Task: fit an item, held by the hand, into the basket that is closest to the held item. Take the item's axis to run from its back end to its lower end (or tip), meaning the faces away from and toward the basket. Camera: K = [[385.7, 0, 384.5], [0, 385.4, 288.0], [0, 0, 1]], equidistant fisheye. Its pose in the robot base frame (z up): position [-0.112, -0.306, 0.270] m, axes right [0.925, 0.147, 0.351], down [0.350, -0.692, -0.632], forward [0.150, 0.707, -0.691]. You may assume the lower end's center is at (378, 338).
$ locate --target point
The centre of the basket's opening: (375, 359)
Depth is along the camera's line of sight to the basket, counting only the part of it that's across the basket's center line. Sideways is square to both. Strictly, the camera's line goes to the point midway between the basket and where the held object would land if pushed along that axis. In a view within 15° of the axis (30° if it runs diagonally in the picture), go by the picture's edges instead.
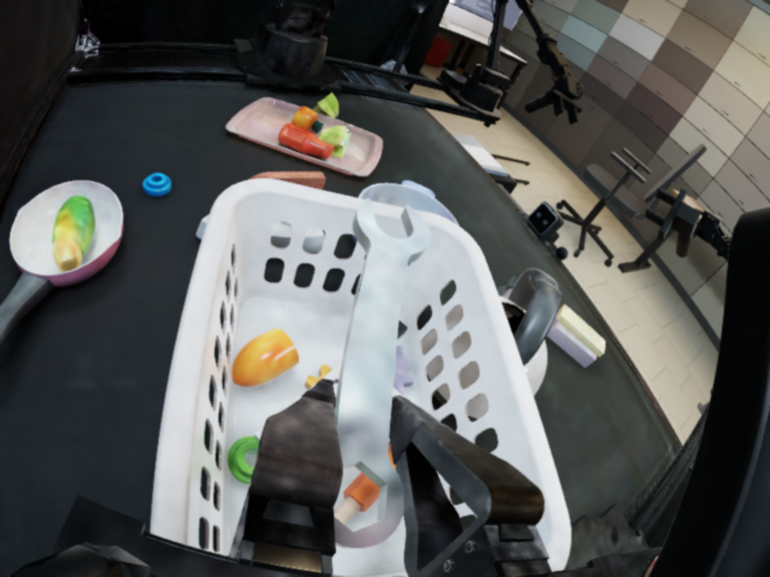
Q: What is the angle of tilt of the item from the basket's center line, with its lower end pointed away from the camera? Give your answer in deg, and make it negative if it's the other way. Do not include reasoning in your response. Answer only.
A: 3
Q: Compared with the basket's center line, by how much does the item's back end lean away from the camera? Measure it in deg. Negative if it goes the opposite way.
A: -3
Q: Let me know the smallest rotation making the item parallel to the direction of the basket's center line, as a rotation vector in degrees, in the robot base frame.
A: [-4, -1, 0]
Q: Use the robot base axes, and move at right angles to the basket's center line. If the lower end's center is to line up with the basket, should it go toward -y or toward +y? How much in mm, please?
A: +y, 5.1 mm
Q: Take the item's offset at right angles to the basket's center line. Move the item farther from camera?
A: Yes
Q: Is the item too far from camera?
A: No
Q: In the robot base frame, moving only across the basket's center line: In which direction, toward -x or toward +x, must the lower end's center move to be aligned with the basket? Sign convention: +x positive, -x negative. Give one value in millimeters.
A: 6.3
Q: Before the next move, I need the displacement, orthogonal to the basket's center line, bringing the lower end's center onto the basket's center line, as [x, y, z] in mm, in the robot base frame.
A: [6.3, 5.1, 0.0]
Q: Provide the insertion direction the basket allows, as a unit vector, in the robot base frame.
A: [0.00, 0.00, -1.00]
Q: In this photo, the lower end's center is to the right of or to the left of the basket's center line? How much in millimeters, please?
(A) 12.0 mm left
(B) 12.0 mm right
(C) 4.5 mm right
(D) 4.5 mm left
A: D
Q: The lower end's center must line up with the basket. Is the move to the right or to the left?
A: Right
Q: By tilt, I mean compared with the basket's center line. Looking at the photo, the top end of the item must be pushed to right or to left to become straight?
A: left
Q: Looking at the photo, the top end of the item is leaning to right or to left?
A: right
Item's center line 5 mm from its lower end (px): (381, 333)
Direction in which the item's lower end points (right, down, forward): [-0.35, 0.58, 0.73]
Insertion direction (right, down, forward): [-0.35, 0.63, 0.69]
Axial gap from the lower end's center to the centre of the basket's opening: 24.0 mm
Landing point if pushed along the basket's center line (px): (362, 363)
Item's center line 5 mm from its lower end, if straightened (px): (381, 332)
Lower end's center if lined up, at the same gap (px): (392, 334)
